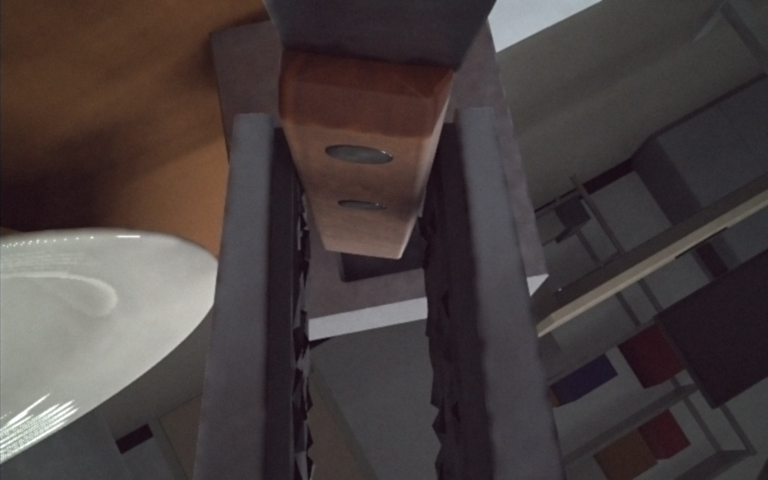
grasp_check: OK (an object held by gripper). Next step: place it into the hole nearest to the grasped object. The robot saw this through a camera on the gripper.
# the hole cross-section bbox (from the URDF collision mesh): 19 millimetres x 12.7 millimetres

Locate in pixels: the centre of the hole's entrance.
(380, 245)
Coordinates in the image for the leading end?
(368, 230)
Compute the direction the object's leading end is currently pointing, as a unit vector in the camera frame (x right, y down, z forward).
[-0.02, 0.12, 0.99]
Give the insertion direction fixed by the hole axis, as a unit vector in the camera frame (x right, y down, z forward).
[0.04, 0.22, 0.97]
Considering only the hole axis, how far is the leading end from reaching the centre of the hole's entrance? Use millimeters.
Can't tell exactly when looking along the axis: about 0 to 17 mm. A look from the side would help.
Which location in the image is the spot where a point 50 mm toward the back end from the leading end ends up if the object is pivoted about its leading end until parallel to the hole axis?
(346, 142)
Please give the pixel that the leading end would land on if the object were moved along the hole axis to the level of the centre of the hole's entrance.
(372, 247)
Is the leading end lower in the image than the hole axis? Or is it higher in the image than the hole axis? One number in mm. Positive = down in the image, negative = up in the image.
0
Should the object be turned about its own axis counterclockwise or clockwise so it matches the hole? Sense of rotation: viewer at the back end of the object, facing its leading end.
counterclockwise
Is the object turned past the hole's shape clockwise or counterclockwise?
clockwise
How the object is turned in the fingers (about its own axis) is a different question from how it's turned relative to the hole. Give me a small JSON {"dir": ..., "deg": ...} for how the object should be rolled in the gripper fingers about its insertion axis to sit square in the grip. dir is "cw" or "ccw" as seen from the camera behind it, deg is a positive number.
{"dir": "ccw", "deg": 9}
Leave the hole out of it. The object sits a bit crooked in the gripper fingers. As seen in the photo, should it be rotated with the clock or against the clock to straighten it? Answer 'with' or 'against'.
against
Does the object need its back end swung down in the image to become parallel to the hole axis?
no
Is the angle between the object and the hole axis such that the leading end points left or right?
left
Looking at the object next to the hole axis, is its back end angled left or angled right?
right
